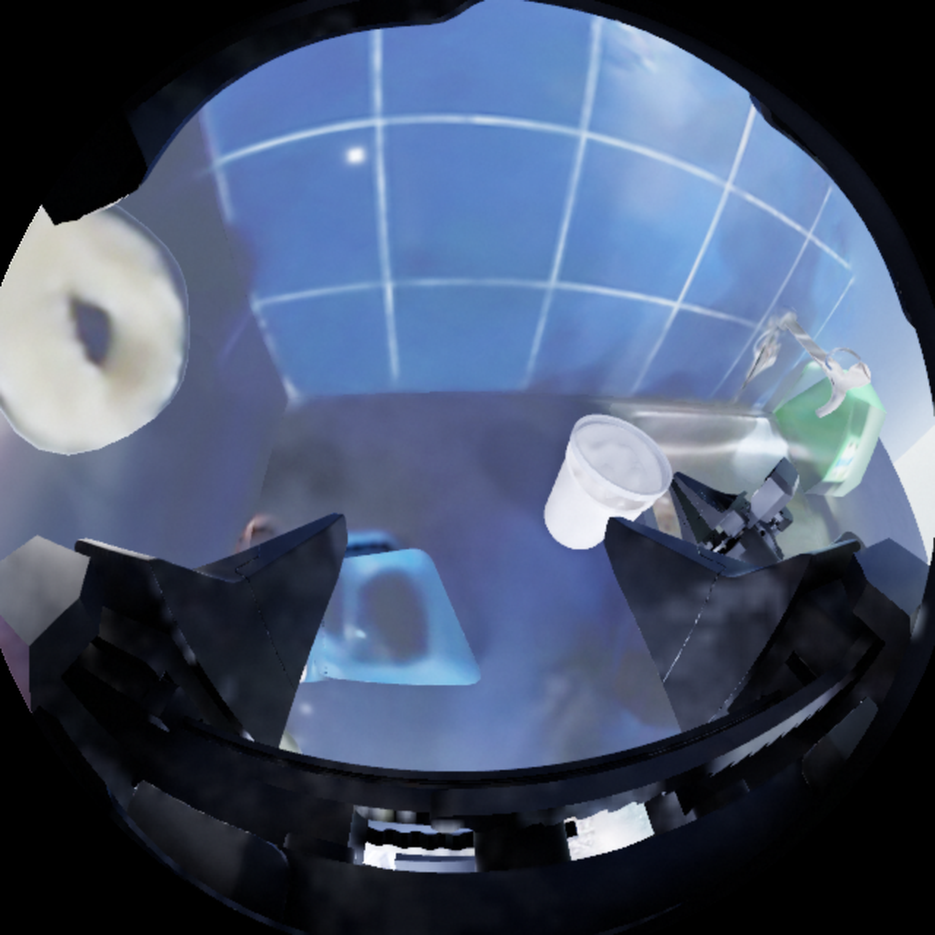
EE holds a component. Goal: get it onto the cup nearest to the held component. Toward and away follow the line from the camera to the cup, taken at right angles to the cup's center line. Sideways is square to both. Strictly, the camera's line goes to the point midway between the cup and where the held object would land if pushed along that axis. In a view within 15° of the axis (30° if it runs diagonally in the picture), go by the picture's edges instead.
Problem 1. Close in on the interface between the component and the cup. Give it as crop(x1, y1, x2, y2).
crop(510, 380, 680, 550)
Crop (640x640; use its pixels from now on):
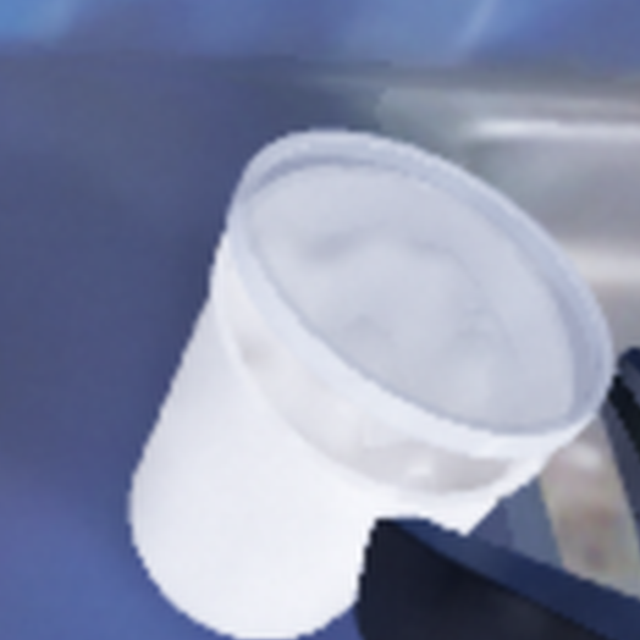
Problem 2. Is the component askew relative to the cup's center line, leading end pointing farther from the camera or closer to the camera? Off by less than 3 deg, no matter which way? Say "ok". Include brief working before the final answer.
Leading end at [421, 291]
10 mm back along its center line: [437, 264]
If it were straight, that would be at [436, 270]
The difference has a component of 6.1 px farther from the camera
At about 2.65 px/mm, that's 6.1 / 2.65 = 2.3 mm
Its top leans asin(2.3 / 10) = 13° that way, so its leading end points closer to the camera
=> Closer
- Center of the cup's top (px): [402, 322]
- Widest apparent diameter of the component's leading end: 418 px
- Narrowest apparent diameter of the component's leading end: 232 px
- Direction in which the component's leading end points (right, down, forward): [-0.17, 0.69, 0.71]
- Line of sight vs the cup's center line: 42 deg
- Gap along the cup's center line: 14.1 mm
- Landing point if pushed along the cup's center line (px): [400, 319]
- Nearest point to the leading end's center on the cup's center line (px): [422, 294]
